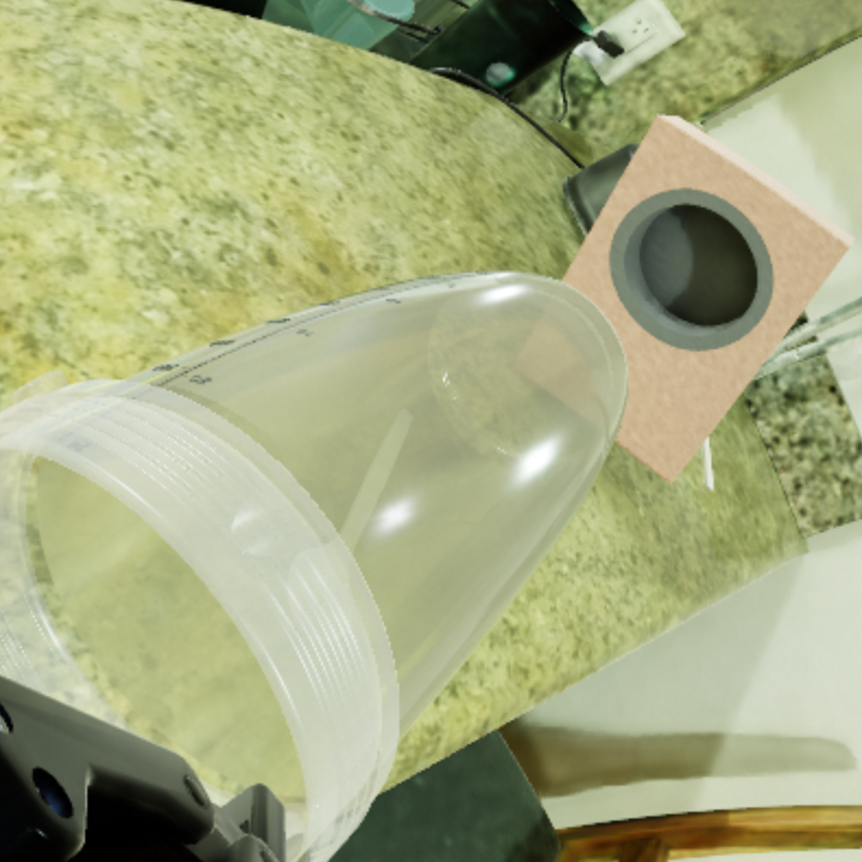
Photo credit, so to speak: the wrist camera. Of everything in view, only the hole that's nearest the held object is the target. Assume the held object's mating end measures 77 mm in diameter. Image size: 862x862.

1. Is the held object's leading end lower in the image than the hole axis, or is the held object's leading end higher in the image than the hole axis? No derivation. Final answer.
higher
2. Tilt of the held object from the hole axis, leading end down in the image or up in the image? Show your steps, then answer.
Leading end at (533, 369)
50 mm back along its center line: (461, 417)
If it were straight, that would be at (466, 412)
The difference has a component of 6.0 px down in the image
At about 3.28 px/mm, that's 6.0 / 3.28 = 1.8 mm
Its back end leans asin(1.8 / 50) = 2° that way, so its leading end points up in the image
Answer: up
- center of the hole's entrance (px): (689, 270)
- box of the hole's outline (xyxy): [624, 204, 757, 336]
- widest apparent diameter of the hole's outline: 138 px
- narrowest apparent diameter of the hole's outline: 123 px
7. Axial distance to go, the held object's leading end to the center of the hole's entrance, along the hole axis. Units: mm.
Unclear from this far: probably 226 to 282 mm. A closer look would help.
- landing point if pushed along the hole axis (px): (705, 265)
